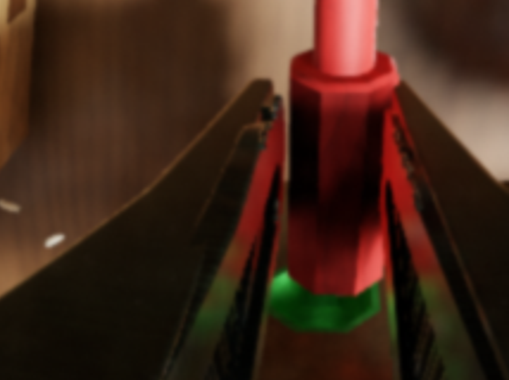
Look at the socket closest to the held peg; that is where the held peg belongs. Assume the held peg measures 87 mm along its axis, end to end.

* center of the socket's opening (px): [321, 294]
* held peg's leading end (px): [334, 268]
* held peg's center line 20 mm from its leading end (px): [339, 164]
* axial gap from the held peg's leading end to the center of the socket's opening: 7.2 mm
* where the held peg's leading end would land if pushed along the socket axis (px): [331, 301]
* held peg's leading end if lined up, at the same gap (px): [323, 261]
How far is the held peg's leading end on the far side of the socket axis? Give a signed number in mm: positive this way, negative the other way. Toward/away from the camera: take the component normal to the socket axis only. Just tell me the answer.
-1.8
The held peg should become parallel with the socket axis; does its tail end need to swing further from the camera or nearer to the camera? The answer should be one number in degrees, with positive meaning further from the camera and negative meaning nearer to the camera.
1
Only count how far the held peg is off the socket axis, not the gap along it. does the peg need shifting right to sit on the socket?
no
